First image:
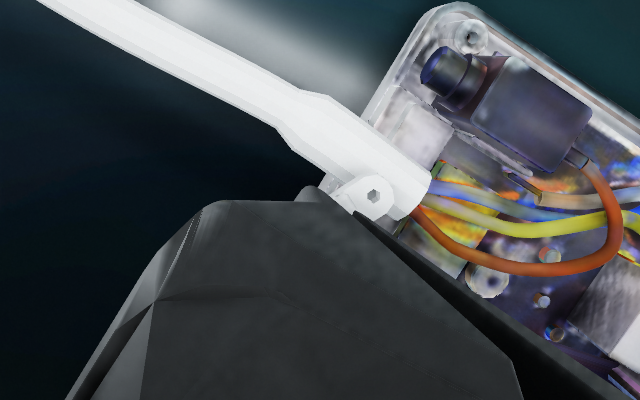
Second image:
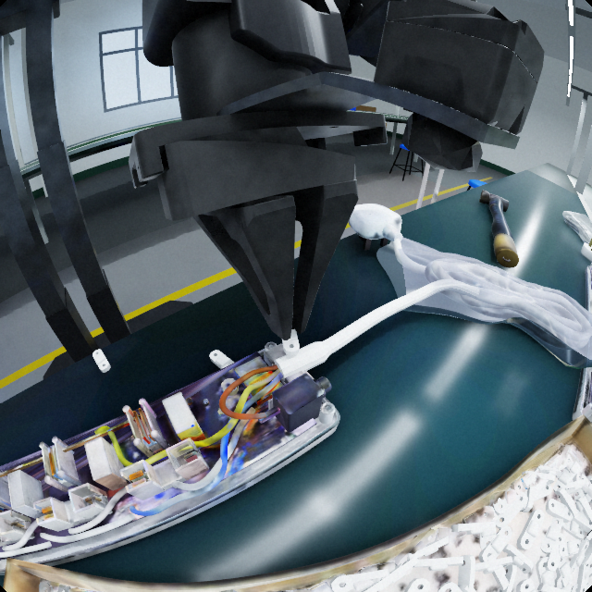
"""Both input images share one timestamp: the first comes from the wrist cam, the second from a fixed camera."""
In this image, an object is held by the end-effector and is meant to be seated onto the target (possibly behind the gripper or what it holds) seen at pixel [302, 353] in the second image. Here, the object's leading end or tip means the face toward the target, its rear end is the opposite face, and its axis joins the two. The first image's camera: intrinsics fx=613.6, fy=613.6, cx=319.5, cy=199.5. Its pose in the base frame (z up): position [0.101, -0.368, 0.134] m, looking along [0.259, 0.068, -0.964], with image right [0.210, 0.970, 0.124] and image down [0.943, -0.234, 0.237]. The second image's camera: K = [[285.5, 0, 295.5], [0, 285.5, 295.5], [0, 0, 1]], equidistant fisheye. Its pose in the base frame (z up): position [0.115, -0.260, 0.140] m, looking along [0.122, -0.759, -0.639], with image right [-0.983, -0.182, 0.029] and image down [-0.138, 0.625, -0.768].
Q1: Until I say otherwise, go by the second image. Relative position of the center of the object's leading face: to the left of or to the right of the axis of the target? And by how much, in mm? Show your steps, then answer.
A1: Leading end at (289,339), target at (302,353)
Gap along the axis ≈ 1.6 mm
Pushed straight on, it lands at (289,341)
Its miss has a component of 13.6 px to the left
Scale that way ≈ 1.94 px/mm
Offset = 13.6 / 1.94 = 7.0 mm
So: Left, 7.0 mm

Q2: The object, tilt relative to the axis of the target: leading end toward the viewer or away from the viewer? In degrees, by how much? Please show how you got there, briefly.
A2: If it were straight, the object would be seen about 42° from end-on
It's seen about 40° from end-on
Its rear end leans 42 - 40 = 2° toward the viewer, so its leading end points away from the viewer
So: Away, 2°

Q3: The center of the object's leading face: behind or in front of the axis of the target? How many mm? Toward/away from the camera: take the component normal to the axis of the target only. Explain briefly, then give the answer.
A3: The second image: leading end at (289,339), target at (302,353)
The first image: leading end at (337,213), target at (362,161)
Let g be the gap along the axis, d the offset away from the second image's camera, and s the offset to the right in the second image
s ≈ -7.0 mm
In the second image it looks 6.9 mm out along the axis: 0.63 g + 0.78 d + 0.03 s = 6.9
In the first image it looks 10.1 mm across the axis (down is positive): 0.89 d - 0.45 s = 10.1
Solving: g = 1.6 mm, d = 7.8 mm
So: Behind, 7.8 mm
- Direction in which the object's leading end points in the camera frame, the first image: [-0.15, -0.22, 0.97]
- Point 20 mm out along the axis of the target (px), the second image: (304,326)
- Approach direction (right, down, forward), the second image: [-0.03, 0.77, 0.64]
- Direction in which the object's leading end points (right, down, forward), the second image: [-0.04, 0.75, 0.66]
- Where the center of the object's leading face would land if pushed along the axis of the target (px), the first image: (336,211)

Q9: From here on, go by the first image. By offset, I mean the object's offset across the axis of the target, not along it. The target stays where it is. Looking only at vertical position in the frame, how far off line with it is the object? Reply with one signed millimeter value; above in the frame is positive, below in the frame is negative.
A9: -9.3 mm

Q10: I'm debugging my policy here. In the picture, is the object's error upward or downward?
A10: Downward
